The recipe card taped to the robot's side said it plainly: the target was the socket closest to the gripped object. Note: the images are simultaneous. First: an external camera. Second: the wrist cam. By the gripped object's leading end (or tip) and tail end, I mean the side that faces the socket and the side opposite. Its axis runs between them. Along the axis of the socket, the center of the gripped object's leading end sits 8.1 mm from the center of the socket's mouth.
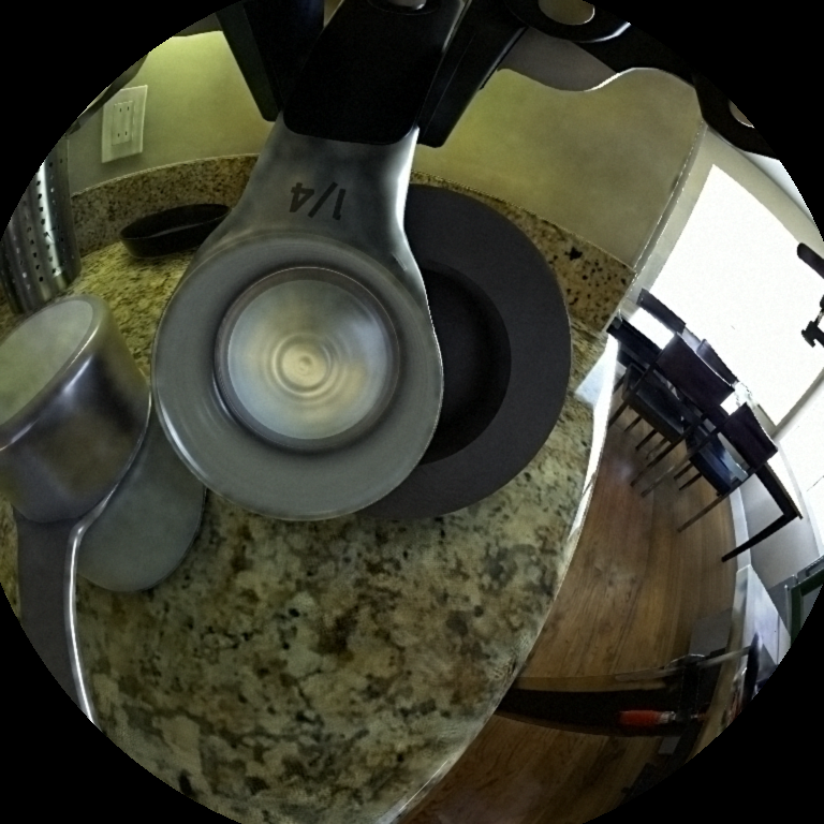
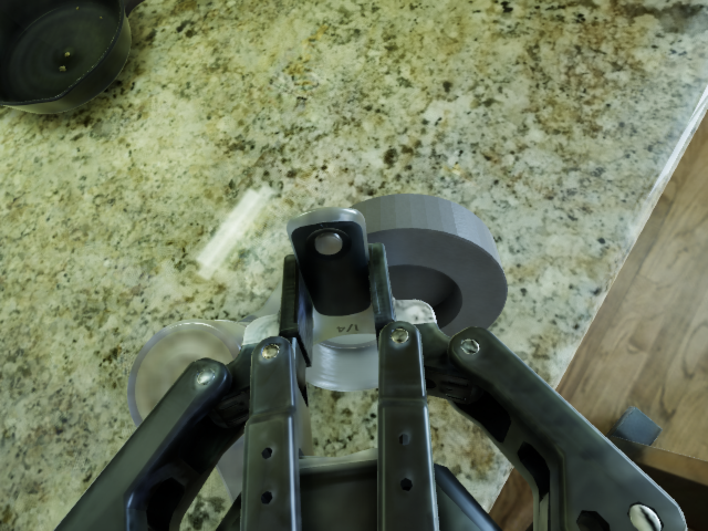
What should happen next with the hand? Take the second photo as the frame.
Tilt the gripped object's tail end 6 degrees to the left and 2 degrees toward the viewer, pivoting on its leading end. Shift the gripped object 26.8 mm to the right and 4.4 mm toward the viewer. Then push it straight in.
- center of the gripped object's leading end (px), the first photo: (304, 363)
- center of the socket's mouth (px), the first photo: (406, 368)
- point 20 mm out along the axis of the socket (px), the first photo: (412, 386)
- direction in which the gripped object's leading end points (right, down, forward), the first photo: [-0.16, -0.39, 0.91]
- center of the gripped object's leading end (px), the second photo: (353, 321)
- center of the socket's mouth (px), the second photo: (403, 305)
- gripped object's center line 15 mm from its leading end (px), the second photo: (355, 346)
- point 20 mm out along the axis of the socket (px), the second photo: (404, 336)
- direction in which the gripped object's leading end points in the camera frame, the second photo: [-0.06, -0.74, 0.67]
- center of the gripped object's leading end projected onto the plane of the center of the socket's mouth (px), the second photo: (353, 309)
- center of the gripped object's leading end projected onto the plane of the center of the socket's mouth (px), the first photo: (312, 358)
